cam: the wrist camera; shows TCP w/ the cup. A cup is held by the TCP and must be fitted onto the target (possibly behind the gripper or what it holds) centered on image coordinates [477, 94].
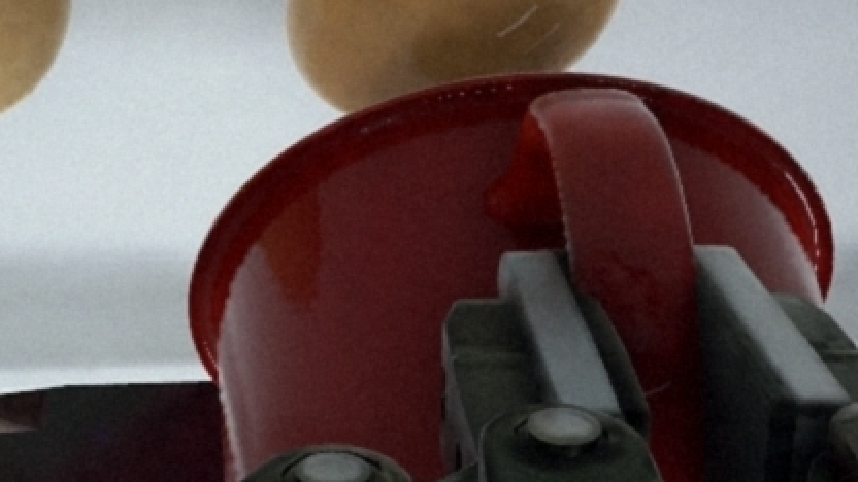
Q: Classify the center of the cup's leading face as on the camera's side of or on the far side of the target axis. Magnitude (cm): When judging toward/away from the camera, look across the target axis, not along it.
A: camera's side, 0.4 cm
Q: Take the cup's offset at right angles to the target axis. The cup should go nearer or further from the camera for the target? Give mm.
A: Further, 4 mm.
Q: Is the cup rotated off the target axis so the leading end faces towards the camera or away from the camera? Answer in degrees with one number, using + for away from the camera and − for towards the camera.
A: 15.8
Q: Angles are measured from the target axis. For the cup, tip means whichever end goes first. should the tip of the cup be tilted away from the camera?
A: no
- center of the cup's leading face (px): (499, 287)
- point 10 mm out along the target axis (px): (484, 149)
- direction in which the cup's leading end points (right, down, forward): [0.00, -0.70, 0.71]
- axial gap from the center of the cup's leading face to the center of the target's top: 3.5 cm
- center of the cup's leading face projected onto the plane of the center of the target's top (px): (471, 82)
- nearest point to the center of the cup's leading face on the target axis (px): (504, 297)
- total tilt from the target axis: 15.9°
